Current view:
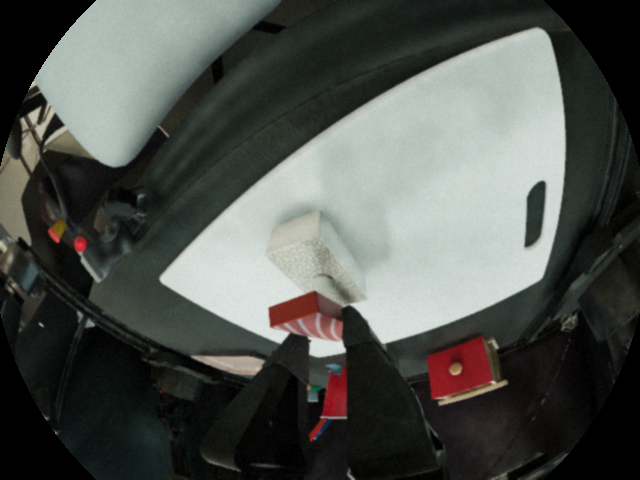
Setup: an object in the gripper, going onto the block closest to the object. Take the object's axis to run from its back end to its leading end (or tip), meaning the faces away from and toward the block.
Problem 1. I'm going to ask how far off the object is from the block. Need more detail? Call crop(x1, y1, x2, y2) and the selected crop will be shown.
crop(230, 220, 380, 370)
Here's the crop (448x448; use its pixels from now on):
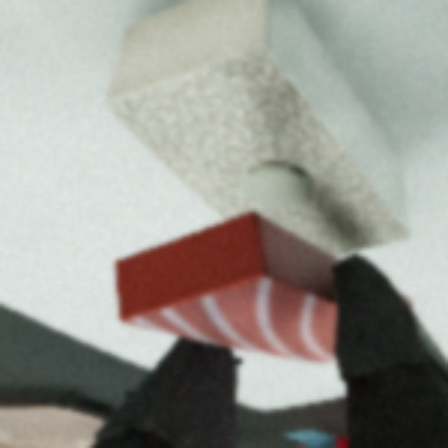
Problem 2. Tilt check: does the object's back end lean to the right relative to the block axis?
yes
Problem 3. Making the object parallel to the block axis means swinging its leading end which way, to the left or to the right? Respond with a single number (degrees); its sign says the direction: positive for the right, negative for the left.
+12
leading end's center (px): (293, 286)
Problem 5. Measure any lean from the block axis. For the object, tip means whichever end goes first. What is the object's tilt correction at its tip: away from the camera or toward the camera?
The tip needs 9° away from the camera.
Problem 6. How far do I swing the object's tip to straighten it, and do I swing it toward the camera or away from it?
9°, away from the camera
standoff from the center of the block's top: 21.5 mm
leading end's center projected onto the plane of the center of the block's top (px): (293, 190)
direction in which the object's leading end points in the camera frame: [-0.18, -0.79, 0.58]
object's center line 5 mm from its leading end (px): (298, 311)
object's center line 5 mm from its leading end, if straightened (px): (293, 310)
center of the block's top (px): (275, 189)
